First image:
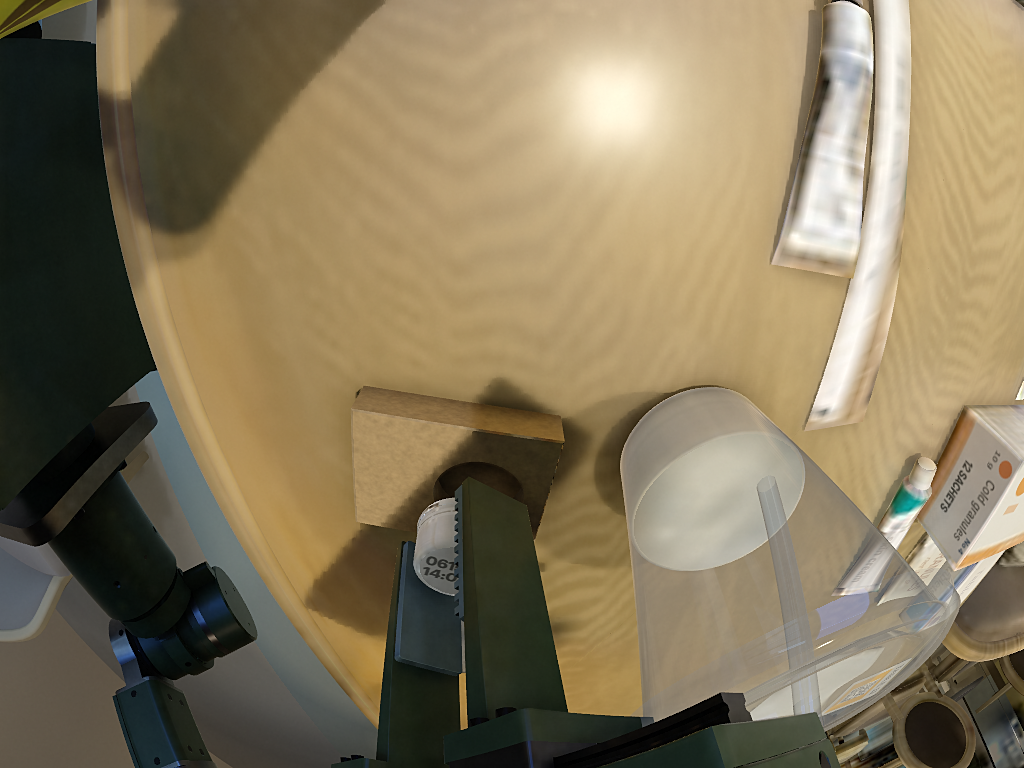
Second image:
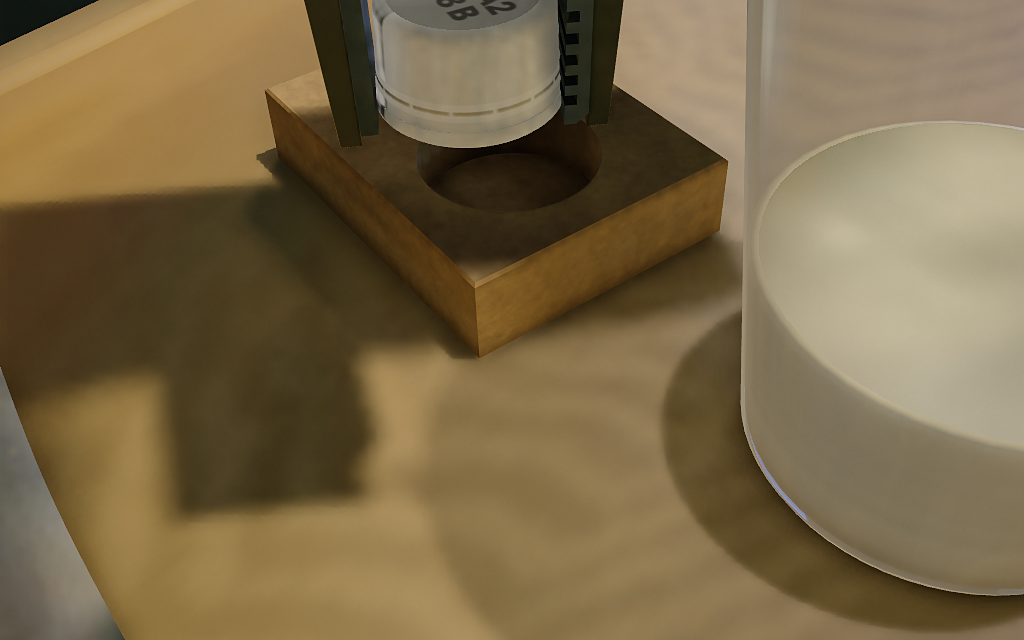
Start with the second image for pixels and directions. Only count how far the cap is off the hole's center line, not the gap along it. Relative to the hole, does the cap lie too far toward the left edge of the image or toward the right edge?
It lies too far toward the left edge.
